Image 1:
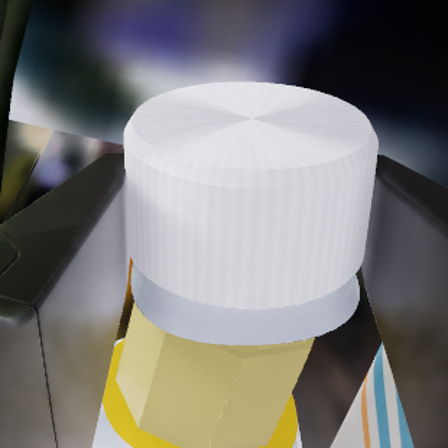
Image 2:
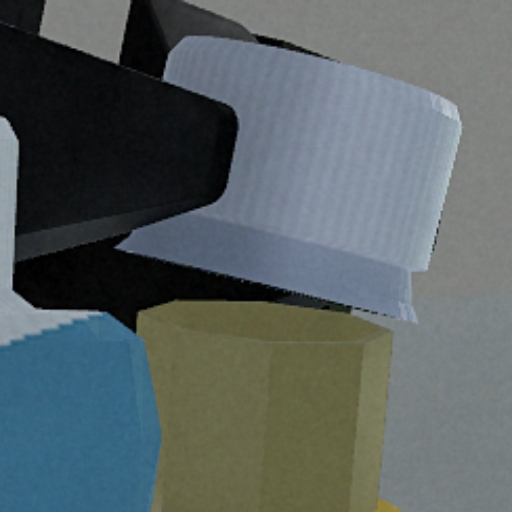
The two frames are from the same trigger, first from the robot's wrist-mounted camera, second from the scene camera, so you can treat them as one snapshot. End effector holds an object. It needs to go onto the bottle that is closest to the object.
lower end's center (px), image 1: (244, 273)
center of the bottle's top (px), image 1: (235, 295)
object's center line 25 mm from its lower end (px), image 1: (251, 127)
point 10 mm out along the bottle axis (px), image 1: (252, 244)
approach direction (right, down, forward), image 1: [-0.21, 0.91, 0.37]
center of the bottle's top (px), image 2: (266, 321)
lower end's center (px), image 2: (267, 286)
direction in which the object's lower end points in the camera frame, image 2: [-0.24, 0.97, 0.03]
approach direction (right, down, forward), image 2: [-0.09, 0.98, 0.19]
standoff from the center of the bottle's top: 4 mm
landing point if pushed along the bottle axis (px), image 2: (264, 321)
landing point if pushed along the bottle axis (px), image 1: (237, 295)

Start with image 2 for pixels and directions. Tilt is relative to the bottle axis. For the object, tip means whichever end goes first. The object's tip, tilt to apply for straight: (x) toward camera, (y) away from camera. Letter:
y

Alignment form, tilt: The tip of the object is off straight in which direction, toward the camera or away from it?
The tip is off straight by 9° toward the camera.

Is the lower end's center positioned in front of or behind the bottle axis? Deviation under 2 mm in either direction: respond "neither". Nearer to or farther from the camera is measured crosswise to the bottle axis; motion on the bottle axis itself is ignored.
neither

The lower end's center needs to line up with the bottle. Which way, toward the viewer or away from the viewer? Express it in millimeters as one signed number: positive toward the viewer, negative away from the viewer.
0

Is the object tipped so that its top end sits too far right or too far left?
right

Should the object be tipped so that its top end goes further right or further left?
left

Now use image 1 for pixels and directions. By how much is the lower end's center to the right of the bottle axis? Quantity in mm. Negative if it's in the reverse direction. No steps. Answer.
0
